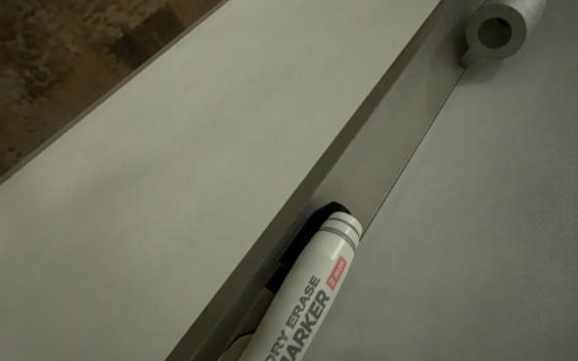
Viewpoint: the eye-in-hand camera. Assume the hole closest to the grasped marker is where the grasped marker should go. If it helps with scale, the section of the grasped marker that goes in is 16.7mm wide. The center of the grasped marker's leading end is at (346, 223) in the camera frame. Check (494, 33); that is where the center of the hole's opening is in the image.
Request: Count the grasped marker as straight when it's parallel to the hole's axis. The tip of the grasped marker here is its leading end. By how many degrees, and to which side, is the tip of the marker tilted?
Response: 9° to the left

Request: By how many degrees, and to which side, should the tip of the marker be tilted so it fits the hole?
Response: 9° to the right

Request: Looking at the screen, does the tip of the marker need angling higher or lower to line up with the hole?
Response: Higher
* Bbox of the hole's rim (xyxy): [478, 17, 511, 48]
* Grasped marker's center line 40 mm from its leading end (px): (290, 323)
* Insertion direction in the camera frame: [0.59, -0.65, 0.47]
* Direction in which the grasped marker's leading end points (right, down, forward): [0.46, -0.66, 0.60]
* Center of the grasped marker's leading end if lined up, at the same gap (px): (346, 223)
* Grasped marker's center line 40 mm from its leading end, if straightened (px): (274, 315)
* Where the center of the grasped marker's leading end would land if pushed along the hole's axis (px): (494, 33)
